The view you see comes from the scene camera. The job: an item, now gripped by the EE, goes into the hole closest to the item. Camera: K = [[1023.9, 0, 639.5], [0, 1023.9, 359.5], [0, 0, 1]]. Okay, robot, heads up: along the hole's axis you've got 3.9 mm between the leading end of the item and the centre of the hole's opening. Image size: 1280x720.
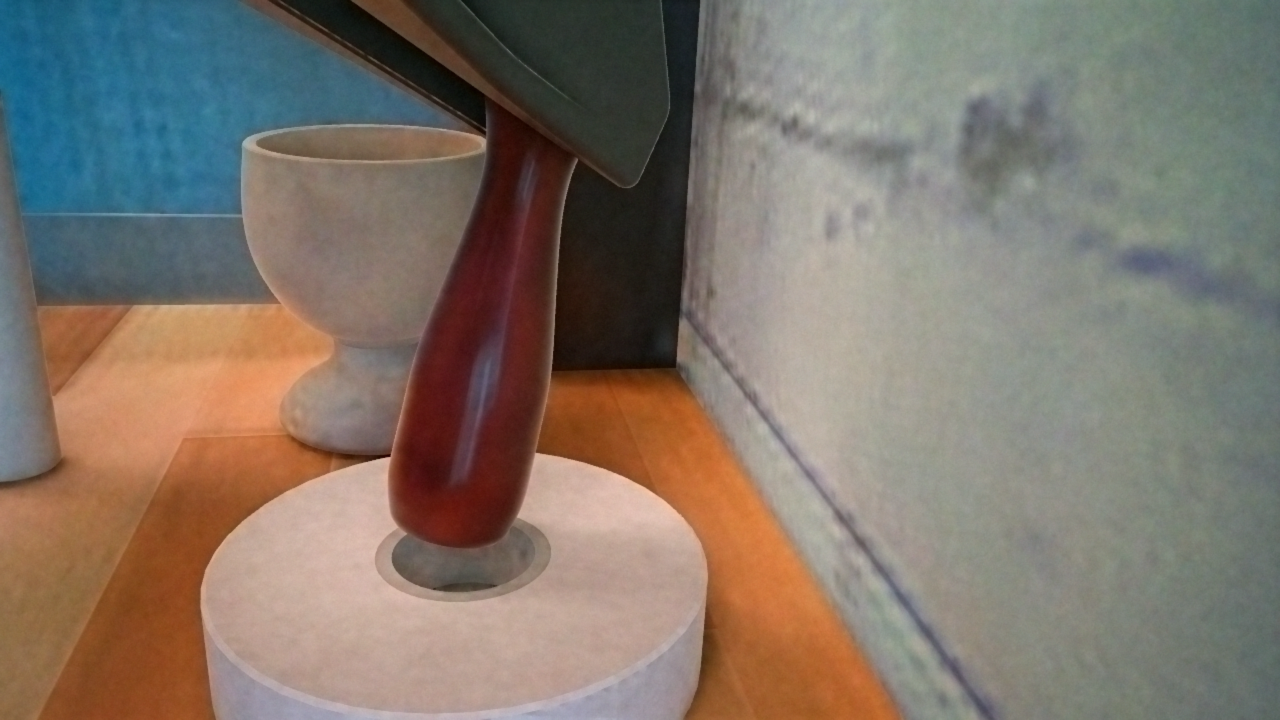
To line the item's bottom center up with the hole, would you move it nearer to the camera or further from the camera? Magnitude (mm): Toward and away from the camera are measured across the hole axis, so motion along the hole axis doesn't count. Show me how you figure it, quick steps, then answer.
Bottom at (447, 526), hole at (464, 552)
Gap along the axis ≈ 3.9 mm
Pushed straight in, it lands at (448, 551)
Its miss has a component of 1.6 px further from the camera
Scale that way ≈ 3.84 px/mm
Offset = 1.6 / 3.84 = 0.4 mm
Answer: Nearer, 0.4 mm
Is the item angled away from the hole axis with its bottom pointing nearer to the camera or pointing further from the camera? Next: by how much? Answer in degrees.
Nearer, 9°
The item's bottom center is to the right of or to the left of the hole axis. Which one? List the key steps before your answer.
Bottom at (447, 526), hole at (464, 552)
Gap along the axis ≈ 3.9 mm
Pushed straight in, it lands at (448, 551)
Its miss has a component of 15.8 px to the left
Scale that way ≈ 7.44 px/mm
Offset = 15.8 / 7.44 = 2.1 mm
Answer: Left
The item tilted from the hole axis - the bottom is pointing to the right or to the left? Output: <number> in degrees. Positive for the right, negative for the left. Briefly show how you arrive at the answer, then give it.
Bottom at (447, 526)
50 mm back along its center line: (529, 161)
If it were straight, that would be at (440, 155)
The difference has a component of 91.4 px to the right
At about 8.21 px/mm, that's 91.4 / 8.21 = 11.1 mm
Its back end leans asin(11.1 / 50) = 13° that way, so its bottom points to the left
Answer: -13
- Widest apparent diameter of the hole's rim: 143 px
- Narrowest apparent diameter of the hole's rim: 74 px
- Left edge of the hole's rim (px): (391, 556)
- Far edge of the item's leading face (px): (445, 506)
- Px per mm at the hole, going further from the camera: 3.8
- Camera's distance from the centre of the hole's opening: 14.4 cm
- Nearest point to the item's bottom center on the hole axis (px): (463, 527)
